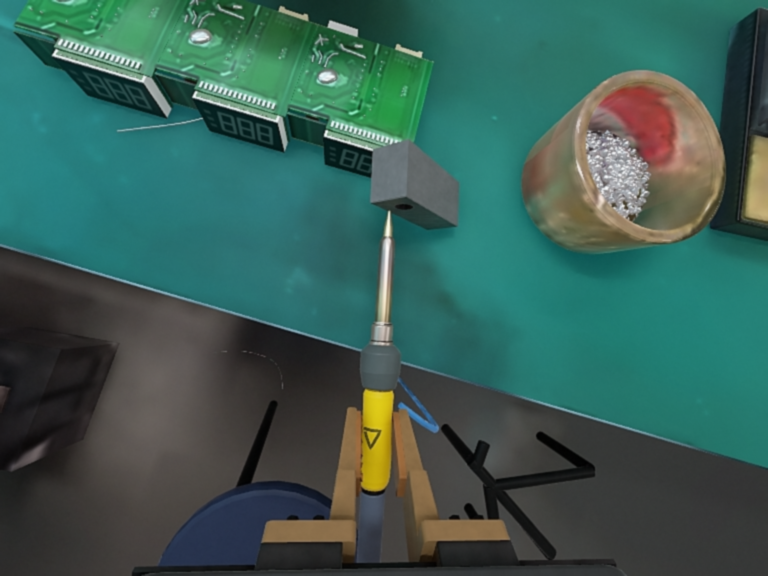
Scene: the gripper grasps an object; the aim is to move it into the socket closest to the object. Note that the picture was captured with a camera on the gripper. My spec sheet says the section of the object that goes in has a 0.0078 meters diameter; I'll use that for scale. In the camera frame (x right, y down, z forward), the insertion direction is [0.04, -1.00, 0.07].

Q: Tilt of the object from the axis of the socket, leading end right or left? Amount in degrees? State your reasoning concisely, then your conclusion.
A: Leading end at (389, 210)
50 mm back along its center line: (383, 310)
If it were straight, that would be at (384, 310)
The difference has a component of 1.4 px left
At about 2.04 px/mm, that's 1.4 / 2.04 = 0.7 mm
Its rear end leans asin(0.7 / 50) = 1° that way, so its leading end points right
Final answer: Right, 1°
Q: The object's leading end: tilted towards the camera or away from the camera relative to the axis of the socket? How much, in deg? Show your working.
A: If it were straight, the object would be seen about 73° from end-on
It's seen about 73° from end-on
Its rear end leans 73 - 73 = 0°
Final answer: 0°
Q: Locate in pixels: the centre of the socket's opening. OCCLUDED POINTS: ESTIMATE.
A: (403, 207)
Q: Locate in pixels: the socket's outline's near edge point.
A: (404, 204)
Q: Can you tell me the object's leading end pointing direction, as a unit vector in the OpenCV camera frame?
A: [0.06, -1.00, 0.07]
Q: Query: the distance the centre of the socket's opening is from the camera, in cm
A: 17.7 cm
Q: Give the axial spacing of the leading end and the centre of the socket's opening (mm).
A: 1.9 mm
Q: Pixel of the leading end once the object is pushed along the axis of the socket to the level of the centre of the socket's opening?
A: (389, 206)
